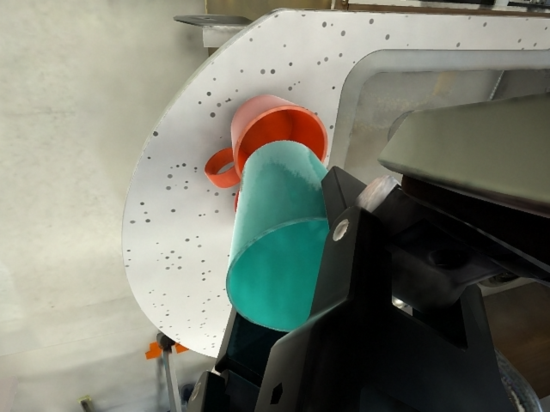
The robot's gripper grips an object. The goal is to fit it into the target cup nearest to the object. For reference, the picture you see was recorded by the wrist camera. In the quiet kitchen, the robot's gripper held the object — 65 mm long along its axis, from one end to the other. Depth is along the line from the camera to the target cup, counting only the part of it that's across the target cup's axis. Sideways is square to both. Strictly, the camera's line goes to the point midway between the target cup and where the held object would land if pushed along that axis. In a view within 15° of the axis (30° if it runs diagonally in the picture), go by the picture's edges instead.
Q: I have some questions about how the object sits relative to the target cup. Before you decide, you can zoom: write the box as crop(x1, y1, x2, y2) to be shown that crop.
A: crop(150, 10, 450, 310)
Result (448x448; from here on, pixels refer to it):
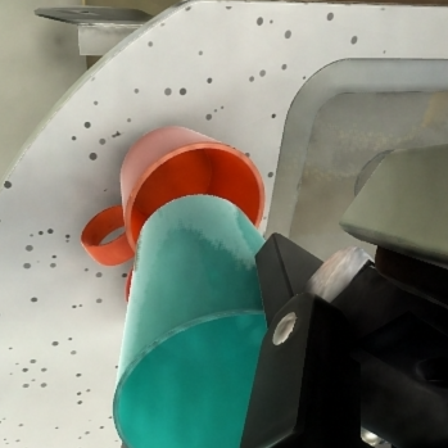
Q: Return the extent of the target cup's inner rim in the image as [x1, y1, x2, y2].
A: [130, 148, 260, 272]
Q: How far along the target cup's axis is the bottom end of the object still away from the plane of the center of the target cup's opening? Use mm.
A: 39.2 mm
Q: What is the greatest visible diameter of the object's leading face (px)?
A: 120
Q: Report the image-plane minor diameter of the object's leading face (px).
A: 103
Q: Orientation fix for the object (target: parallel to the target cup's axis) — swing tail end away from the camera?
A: yes
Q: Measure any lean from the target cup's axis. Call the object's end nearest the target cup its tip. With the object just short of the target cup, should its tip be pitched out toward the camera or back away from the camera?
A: Out toward the camera
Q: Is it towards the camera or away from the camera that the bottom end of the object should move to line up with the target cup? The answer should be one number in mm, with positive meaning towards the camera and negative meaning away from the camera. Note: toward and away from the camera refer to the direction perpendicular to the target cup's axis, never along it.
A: -16.9
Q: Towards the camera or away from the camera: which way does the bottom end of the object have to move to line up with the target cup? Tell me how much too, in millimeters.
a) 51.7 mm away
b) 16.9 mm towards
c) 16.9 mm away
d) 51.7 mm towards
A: c
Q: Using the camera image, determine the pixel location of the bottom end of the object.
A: (196, 248)
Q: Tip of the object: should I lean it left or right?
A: Left.
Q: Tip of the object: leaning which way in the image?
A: Right
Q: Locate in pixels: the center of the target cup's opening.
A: (198, 216)
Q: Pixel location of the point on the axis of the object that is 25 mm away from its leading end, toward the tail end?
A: (207, 294)
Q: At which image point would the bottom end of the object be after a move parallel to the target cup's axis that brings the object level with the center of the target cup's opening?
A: (161, 195)
